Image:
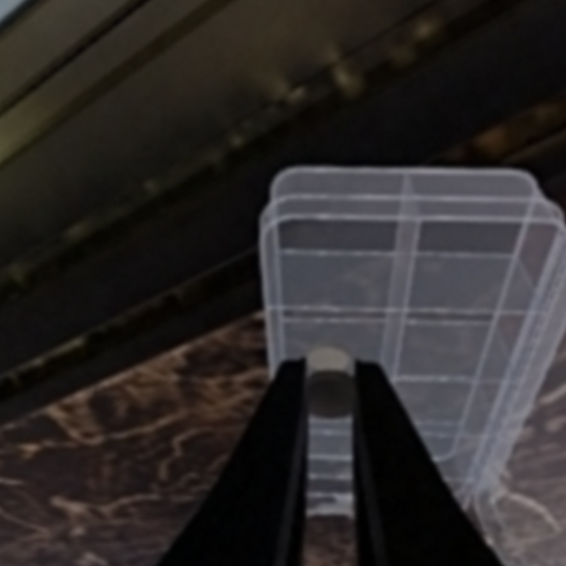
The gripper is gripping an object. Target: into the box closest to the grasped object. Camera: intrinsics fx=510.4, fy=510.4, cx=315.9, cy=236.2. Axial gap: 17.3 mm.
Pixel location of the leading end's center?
(330, 384)
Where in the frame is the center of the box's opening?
(334, 345)
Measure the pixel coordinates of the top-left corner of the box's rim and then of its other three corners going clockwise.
(268, 308), (402, 311), (392, 378), (273, 376)
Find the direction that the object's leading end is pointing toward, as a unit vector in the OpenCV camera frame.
[0.04, -0.55, 0.83]
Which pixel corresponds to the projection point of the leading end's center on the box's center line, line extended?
(334, 409)
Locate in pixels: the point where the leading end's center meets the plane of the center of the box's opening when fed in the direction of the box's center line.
(330, 321)
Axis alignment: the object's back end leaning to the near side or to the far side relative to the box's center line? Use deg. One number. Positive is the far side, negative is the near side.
-4
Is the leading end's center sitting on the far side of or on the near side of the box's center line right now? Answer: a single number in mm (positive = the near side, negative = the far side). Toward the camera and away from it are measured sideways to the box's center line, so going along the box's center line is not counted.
8
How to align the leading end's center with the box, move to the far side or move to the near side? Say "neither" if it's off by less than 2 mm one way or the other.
far side
